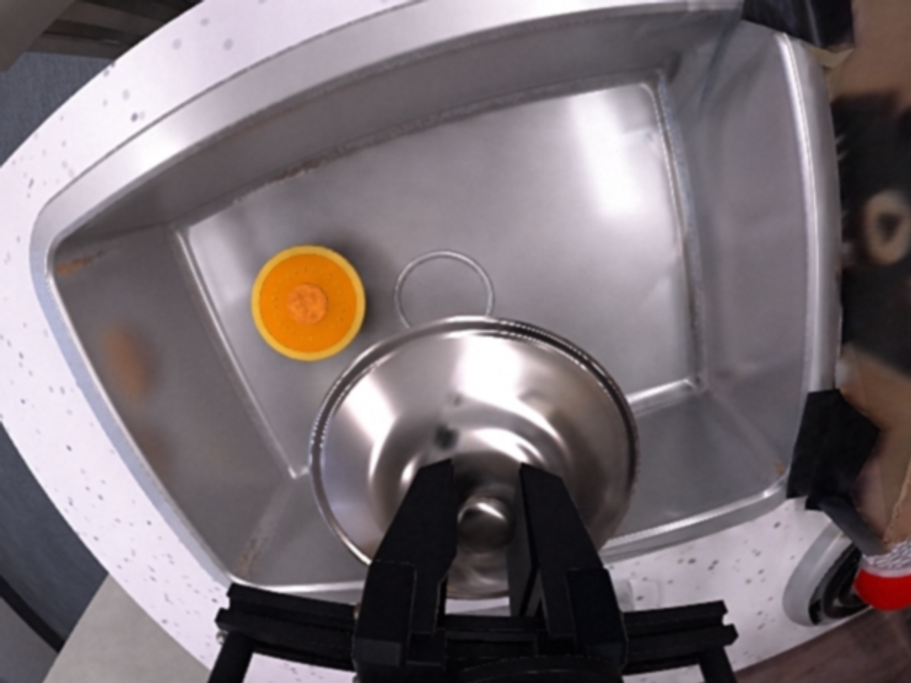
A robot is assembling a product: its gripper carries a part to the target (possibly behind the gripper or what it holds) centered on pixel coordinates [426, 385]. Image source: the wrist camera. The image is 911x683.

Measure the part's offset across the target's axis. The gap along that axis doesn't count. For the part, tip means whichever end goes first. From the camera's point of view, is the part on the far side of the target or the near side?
The far side
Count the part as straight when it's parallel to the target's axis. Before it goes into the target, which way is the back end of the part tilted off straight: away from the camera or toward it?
The back end is tilted 9° toward the camera.
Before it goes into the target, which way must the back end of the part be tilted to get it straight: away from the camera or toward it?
The back end must be tilted 9° away from the camera.
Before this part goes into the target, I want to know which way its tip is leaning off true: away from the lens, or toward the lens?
Away from the lens
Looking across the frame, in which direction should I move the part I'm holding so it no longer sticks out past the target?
To the left.
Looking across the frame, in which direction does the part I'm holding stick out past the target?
To the right.
